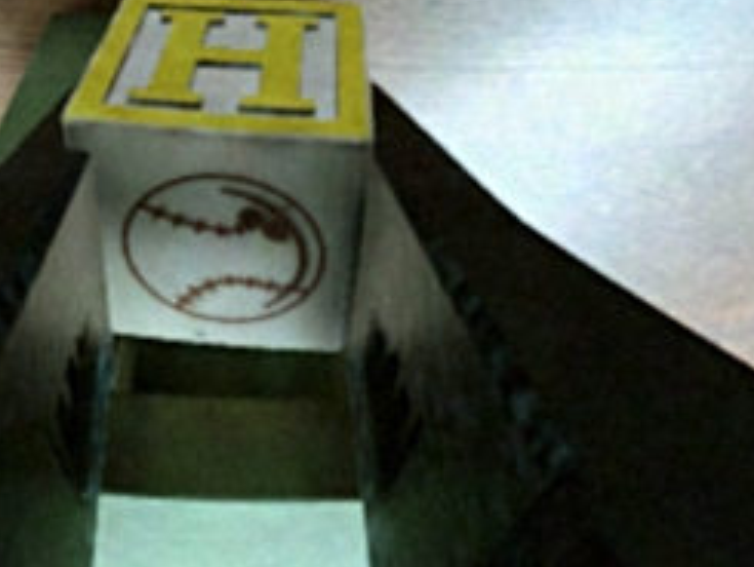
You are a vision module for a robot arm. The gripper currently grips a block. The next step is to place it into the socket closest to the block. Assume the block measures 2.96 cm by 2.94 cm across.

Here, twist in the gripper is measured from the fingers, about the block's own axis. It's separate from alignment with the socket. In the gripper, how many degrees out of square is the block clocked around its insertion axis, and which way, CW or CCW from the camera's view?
8.0° CW
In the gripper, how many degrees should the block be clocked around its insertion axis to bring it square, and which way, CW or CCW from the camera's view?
8.0° CCW
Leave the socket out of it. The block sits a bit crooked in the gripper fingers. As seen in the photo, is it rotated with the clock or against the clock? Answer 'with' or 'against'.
with
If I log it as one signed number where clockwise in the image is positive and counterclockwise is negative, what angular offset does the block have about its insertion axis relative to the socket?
4.7°
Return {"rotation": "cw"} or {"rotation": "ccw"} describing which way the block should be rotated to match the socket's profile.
{"rotation": "ccw"}
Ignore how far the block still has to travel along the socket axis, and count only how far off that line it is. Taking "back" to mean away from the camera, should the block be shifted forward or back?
back
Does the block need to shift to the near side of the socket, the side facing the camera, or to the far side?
far
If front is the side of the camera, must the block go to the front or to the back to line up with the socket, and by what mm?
To the back, 7.7 mm.
